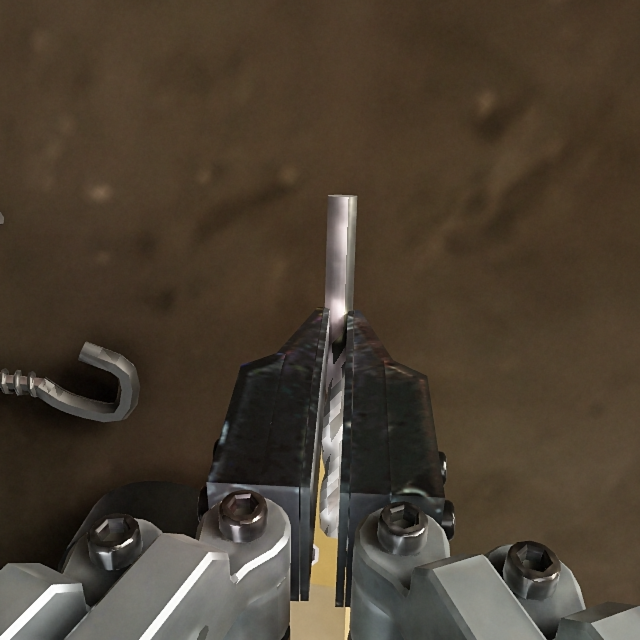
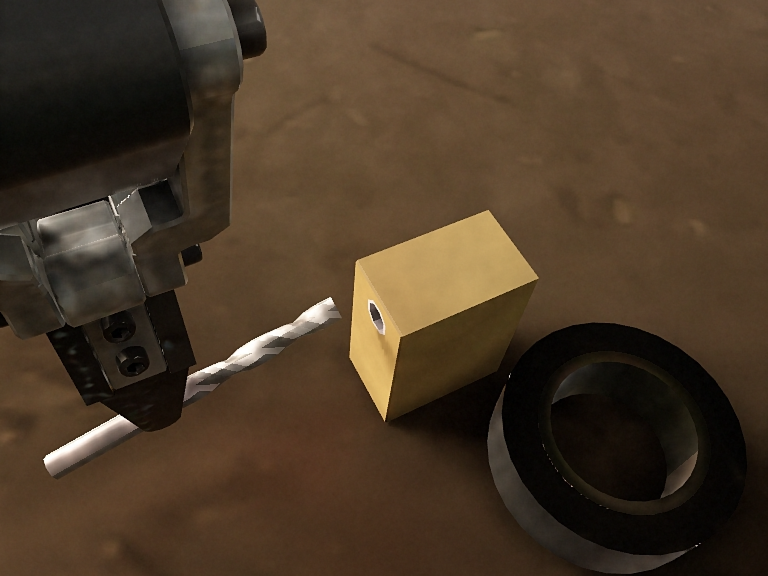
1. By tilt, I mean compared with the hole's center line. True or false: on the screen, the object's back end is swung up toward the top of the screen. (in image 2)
False

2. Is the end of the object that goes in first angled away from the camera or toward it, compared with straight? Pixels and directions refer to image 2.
toward

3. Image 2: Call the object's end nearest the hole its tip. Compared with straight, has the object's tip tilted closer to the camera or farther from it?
Closer to the camera.

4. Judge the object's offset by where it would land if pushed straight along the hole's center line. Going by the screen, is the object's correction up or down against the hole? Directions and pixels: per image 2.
The correction is down on the screen.

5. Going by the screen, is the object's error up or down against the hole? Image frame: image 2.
The error is up on the screen.

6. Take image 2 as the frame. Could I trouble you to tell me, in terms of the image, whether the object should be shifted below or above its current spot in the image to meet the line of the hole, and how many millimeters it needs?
Below, 5 mm

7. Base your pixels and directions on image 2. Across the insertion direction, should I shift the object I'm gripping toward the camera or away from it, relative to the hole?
I should shift it toward the camera.
